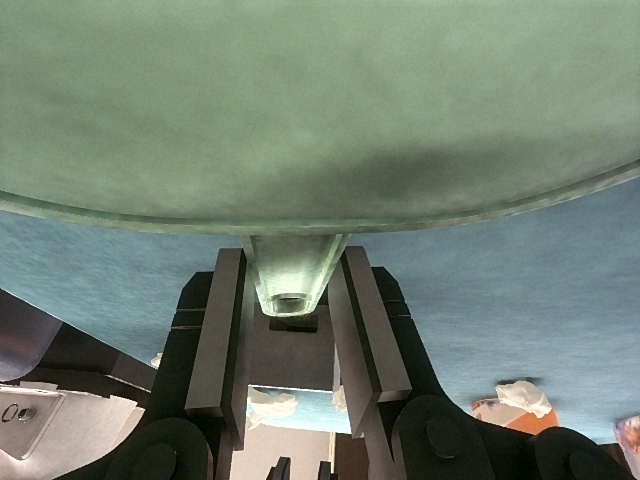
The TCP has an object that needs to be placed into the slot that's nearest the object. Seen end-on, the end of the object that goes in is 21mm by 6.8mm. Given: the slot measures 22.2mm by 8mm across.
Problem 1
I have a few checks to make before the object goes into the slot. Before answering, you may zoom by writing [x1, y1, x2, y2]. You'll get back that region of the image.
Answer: [170, 190, 370, 390]
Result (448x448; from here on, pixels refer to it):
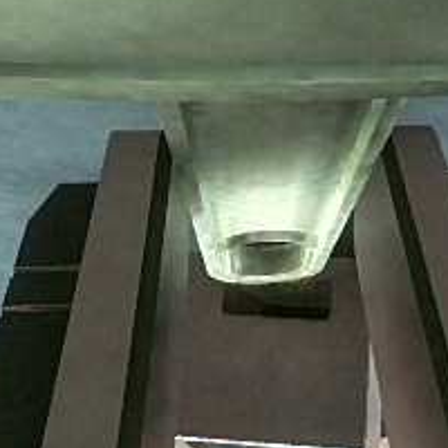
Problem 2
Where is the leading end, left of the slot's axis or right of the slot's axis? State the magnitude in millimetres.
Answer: 0 mm
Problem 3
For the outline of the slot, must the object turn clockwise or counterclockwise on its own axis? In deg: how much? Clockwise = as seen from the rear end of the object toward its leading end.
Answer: clockwise, 8.0 degrees
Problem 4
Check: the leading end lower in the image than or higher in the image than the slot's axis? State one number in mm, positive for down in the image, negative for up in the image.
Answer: -4
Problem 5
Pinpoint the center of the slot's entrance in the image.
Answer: (276, 297)
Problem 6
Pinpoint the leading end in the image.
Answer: (264, 266)
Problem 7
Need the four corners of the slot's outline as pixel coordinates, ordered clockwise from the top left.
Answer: (226, 274), (332, 279), (329, 320), (220, 314)
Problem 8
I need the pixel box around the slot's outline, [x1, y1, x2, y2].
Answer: [220, 274, 332, 320]
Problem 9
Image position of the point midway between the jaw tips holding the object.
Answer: (276, 227)
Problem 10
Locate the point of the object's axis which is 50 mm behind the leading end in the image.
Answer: (273, 174)
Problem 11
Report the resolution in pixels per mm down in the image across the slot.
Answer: 5.0
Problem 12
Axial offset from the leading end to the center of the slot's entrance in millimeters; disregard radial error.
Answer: Can't tell exactly when looking along the axis: roughly 0 to 16 mm. A look from the side would settle it.
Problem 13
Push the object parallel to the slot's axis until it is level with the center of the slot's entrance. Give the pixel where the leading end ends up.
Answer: (276, 279)
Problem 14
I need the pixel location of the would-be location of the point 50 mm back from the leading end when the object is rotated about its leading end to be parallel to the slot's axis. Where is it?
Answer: (184, 178)
